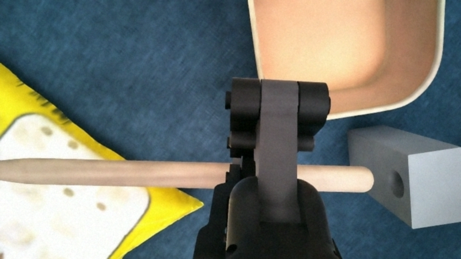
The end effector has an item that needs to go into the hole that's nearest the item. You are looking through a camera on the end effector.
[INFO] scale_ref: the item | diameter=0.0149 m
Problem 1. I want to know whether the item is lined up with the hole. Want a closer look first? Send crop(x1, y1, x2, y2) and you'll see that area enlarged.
crop(240, 79, 420, 259)
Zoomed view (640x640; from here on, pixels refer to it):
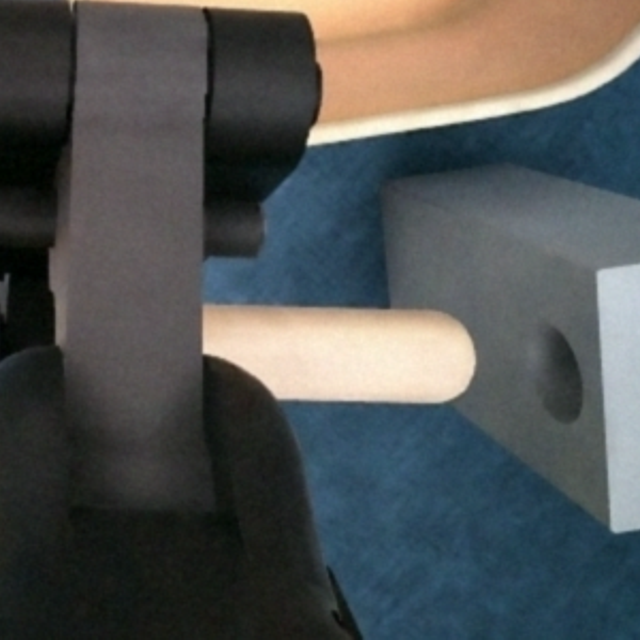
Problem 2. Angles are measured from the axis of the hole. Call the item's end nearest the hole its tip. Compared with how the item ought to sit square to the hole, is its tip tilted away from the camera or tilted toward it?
Away from the camera
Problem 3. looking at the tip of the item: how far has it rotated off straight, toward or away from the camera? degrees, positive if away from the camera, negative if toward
+5.8°
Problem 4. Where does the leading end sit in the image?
[463, 357]
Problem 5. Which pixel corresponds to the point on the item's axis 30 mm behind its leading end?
[285, 352]
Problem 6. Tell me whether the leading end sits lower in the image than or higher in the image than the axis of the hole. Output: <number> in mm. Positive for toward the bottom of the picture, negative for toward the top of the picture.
-4.7
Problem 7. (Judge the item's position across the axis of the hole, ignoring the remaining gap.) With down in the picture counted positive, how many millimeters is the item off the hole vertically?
-4.7 mm
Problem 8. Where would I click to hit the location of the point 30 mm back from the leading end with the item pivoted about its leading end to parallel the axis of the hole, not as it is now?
[283, 384]
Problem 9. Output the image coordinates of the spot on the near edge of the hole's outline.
[579, 369]
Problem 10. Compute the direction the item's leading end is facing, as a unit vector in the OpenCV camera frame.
[1.00, 0.04, 0.07]
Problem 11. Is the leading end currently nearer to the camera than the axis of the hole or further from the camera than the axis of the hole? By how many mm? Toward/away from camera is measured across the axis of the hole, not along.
nearer, 10.5 mm
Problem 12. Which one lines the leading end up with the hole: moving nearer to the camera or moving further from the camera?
further
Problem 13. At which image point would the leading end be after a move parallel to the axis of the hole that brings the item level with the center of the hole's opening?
[577, 340]
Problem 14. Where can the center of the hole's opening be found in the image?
[554, 372]
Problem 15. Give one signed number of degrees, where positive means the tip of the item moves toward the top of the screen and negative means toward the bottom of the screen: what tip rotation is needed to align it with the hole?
9.3
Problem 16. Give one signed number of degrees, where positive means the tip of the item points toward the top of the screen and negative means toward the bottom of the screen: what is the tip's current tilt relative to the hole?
-9.3
